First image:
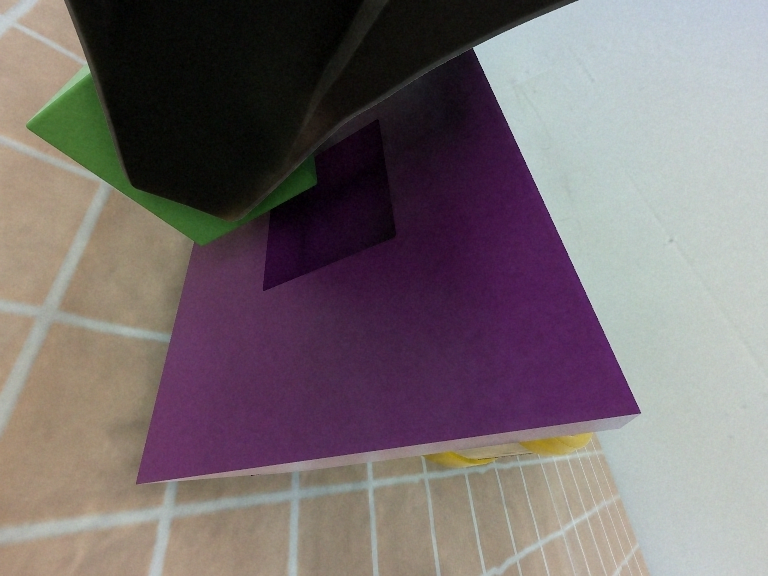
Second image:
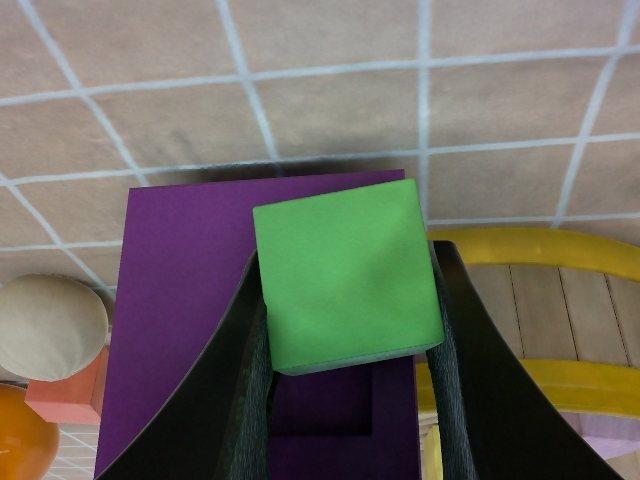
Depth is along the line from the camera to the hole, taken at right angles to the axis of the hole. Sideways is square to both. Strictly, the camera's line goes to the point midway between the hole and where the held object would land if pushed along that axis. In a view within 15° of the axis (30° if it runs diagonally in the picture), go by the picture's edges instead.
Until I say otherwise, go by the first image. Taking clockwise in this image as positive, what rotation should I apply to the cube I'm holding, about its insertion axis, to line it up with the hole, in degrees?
+9°
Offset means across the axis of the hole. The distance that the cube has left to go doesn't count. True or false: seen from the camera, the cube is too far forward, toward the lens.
False
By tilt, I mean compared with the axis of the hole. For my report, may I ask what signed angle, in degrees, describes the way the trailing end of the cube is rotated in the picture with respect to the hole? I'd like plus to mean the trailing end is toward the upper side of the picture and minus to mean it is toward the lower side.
+8°
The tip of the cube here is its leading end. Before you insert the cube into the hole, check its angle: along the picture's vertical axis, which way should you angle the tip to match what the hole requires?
Up
